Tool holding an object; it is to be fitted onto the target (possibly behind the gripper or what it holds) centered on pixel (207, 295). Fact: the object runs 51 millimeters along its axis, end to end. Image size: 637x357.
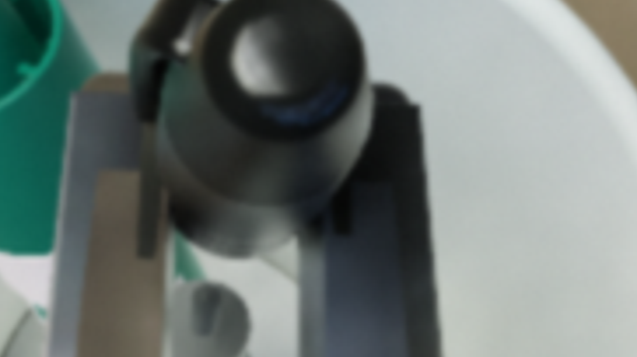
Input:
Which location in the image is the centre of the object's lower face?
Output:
x=239, y=178

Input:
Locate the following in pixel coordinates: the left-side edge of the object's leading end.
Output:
x=158, y=176

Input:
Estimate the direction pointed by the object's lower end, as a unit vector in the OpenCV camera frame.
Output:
[-0.06, 0.17, 0.98]

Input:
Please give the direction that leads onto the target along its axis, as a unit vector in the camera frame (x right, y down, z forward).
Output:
[-0.09, 0.29, 0.95]

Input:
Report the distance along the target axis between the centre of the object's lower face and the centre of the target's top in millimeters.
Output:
Hard to tell when looking along the axis: roughly 8 to 23 mm. A look from the side would settle it.

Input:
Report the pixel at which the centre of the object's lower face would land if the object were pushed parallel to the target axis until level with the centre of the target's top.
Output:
x=224, y=230

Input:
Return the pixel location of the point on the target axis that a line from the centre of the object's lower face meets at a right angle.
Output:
x=219, y=254

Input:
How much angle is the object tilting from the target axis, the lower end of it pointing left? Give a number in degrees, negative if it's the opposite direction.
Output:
-2

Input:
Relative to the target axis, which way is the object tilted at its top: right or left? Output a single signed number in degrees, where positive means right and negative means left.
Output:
-2

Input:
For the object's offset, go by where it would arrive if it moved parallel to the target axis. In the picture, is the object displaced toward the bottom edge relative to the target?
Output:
No

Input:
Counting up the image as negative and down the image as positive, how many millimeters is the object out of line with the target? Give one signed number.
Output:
-5.8 mm

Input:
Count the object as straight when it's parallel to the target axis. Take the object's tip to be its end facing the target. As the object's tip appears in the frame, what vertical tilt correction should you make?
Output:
Tip tilted down

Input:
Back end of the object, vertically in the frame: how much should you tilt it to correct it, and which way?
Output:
7°, up
